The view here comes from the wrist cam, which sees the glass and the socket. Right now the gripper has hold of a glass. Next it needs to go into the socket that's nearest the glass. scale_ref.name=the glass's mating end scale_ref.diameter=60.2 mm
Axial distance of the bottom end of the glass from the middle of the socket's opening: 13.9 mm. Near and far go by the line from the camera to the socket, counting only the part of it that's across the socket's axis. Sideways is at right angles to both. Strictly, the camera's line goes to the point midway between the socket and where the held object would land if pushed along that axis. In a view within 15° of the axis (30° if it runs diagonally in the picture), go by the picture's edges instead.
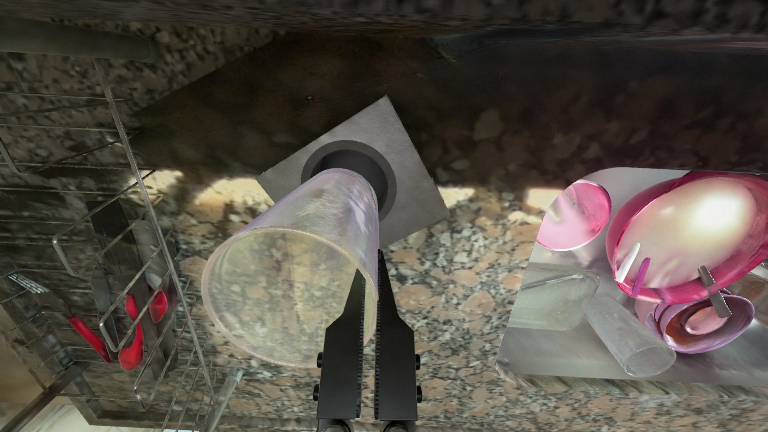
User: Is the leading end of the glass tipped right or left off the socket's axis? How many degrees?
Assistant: right, 1 degree
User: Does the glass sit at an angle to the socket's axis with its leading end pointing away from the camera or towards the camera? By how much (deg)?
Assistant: away, 1 degree
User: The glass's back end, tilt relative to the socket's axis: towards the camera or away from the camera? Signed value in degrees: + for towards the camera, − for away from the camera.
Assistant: +1
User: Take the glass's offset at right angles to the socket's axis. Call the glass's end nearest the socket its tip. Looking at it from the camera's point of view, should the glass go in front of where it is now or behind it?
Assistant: front
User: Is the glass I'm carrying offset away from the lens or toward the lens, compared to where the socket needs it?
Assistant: It's offset away from the lens.
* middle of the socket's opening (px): x=348, y=188
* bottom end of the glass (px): x=341, y=203
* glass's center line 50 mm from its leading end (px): x=326, y=234
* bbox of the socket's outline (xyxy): [309, 149, 388, 223]
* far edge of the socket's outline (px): x=335, y=220
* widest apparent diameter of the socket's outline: 80 px
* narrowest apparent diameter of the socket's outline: 73 px
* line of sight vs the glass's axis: 24 degrees
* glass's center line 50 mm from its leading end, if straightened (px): x=327, y=236
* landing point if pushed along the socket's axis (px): x=343, y=196
